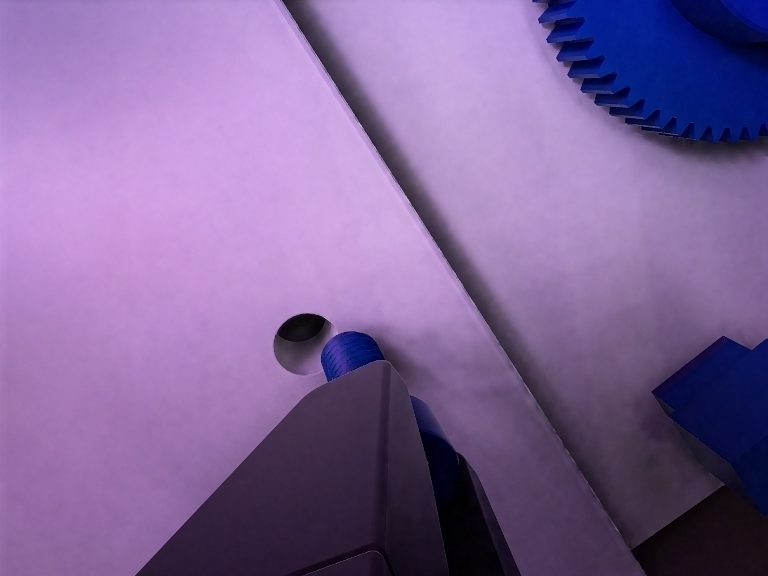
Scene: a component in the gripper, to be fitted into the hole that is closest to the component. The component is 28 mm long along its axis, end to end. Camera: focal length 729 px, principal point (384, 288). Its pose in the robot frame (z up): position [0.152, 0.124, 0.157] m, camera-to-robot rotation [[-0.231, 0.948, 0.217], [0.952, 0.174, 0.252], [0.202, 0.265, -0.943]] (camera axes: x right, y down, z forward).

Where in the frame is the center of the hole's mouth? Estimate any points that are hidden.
(306, 345)
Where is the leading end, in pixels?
(349, 355)
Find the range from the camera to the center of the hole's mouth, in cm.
10.2 cm
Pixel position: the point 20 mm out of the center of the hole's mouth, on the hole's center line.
(324, 404)
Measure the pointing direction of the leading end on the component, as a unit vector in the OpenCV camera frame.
[-0.25, -0.38, 0.89]
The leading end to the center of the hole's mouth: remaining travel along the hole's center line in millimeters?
2.3 mm
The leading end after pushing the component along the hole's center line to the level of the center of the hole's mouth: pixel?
(347, 349)
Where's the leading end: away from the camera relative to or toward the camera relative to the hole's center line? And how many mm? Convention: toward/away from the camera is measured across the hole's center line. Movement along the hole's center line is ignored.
2.8 mm away
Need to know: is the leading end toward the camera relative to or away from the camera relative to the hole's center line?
away
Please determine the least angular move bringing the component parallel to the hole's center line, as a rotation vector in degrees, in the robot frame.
[5, -6, 0]
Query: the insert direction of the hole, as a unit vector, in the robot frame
[0.00, 0.00, -1.00]
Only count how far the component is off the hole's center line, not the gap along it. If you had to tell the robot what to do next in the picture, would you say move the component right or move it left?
I'd say move it left.
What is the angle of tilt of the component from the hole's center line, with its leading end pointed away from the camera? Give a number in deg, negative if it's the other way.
-7
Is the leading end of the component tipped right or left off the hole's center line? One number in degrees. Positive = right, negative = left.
-1
